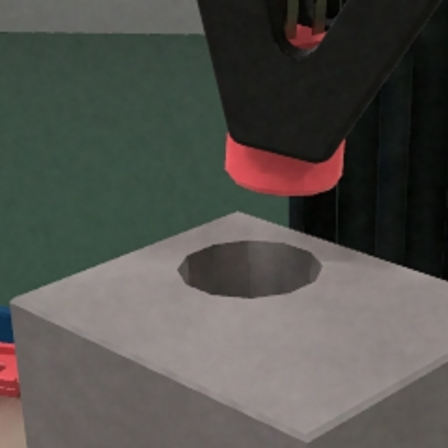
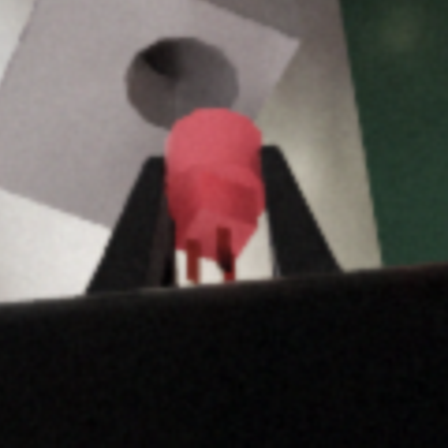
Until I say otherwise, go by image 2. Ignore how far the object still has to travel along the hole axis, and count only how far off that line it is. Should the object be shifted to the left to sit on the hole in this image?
Yes

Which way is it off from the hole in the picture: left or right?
Right

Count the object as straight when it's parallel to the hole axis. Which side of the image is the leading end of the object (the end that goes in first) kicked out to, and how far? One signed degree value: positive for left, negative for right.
2°

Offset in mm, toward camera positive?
-3.0 mm

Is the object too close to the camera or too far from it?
Too far

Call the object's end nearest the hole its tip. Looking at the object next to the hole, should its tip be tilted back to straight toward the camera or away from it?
Its tip should be tilted back away from the camera.
